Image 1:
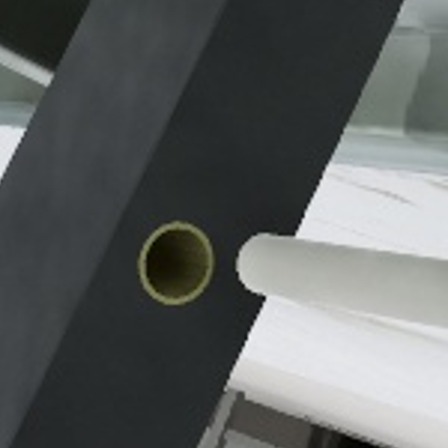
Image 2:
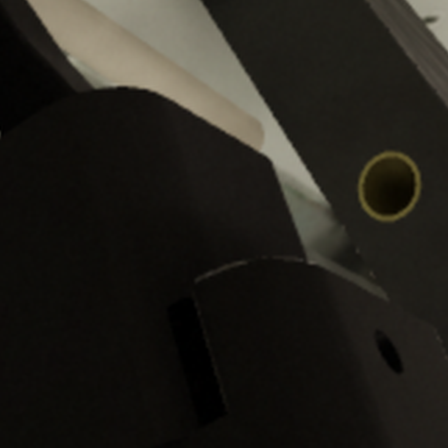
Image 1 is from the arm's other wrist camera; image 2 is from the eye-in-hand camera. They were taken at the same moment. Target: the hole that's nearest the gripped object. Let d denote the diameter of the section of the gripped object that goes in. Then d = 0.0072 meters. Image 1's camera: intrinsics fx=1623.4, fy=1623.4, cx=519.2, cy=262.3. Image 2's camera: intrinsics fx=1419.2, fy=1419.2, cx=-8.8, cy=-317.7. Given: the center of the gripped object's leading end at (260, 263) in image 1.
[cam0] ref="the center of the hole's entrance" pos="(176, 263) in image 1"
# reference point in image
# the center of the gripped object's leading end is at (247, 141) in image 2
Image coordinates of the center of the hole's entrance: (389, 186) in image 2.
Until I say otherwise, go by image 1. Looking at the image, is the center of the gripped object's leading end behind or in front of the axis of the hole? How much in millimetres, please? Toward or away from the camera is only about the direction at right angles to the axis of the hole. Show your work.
Image 1: leading end at (260, 263), hole at (176, 263)
Image 2: leading end at (247, 141), hole at (389, 186)
Let g be the gap along the axis, d the offset away from image 1's camera, and s the offset downward in image 1
s ≈ -2.4 mm
In image 1 it looks 9.5 mm out along the axis: 0.49 g + 0.87 d + 0.01 s = 9.5
In image 2 it looks 20.5 mm out along the axis: 0.57 g - 0.09 d - 0.82 s = 20.5
Solving: g = 31.4 mm, d = -6.8 mm
So: in front, 6.8 mm

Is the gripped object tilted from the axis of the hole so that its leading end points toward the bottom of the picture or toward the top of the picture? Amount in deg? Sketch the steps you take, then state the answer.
Leading end at (260, 263)
20 mm back along its center line: (358, 279)
If it were straight, that would be at (354, 283)
The difference has a component of 5.4 px toward the top of the picture
At about 9.06 px/mm, that's 5.4 / 9.06 = 0.6 mm
Its rear end leans asin(0.6 / 20) = 2° that way, so its leading end points toward the bottom of the picture
So: down, 2°

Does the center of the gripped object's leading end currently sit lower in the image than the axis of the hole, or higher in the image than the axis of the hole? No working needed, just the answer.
higher
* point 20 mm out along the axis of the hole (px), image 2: (322, 142)
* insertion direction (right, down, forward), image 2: [0.66, 0.53, 0.53]
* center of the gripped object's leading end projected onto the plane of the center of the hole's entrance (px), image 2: (355, 209)
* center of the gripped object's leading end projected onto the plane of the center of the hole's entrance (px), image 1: (138, 236)
